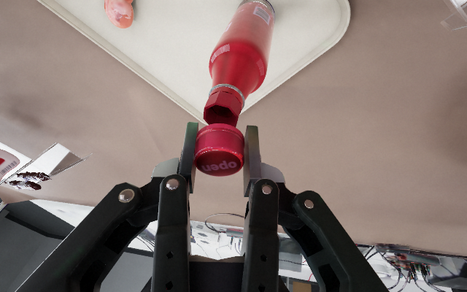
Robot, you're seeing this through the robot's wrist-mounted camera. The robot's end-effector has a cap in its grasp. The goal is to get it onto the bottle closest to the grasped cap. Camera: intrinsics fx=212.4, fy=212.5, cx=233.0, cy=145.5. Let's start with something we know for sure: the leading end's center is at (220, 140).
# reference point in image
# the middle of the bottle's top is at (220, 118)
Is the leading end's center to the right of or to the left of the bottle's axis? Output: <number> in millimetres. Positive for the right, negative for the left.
+4.4
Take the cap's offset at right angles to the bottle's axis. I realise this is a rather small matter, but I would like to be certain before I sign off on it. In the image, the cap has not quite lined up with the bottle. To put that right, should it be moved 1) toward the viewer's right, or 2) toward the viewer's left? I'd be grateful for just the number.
2
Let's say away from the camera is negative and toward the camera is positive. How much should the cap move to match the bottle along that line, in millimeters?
+1.7 mm
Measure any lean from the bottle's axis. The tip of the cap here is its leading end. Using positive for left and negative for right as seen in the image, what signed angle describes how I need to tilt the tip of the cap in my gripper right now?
-10.4°
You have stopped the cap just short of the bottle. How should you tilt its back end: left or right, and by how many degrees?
Left, 10.4°
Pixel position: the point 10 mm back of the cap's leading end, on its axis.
(219, 154)
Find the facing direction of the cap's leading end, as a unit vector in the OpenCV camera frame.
[0.01, -0.76, 0.65]
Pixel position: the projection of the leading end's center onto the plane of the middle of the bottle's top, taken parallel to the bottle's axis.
(226, 122)
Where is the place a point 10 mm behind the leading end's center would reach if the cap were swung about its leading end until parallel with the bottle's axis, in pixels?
(216, 153)
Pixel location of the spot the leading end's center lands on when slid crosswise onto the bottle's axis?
(213, 136)
